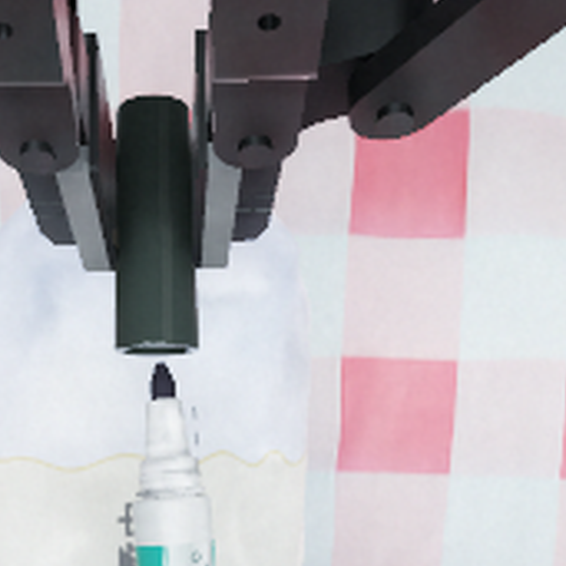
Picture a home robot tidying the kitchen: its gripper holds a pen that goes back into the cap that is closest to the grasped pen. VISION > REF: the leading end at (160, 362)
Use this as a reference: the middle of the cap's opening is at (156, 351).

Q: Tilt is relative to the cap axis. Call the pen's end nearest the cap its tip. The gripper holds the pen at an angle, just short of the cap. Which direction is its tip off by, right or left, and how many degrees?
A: Left, 3.6 degrees
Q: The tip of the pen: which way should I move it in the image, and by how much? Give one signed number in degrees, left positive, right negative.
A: -3.6°
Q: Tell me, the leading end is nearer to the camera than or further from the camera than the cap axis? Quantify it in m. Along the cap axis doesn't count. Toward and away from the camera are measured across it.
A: Hard to tell from this view: probably between 0.010 m nearer and 0.010 m further. I'd look again from closer, or from another side.
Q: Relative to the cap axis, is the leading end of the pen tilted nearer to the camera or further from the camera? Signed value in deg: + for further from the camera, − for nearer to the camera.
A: 1.9
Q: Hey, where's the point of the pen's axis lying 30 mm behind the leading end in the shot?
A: (172, 514)
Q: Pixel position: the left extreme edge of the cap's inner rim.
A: (123, 351)
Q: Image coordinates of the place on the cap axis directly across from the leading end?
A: (157, 359)
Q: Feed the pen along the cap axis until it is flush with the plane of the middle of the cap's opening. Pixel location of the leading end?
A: (160, 354)
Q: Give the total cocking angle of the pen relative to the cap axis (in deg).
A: 4.1°
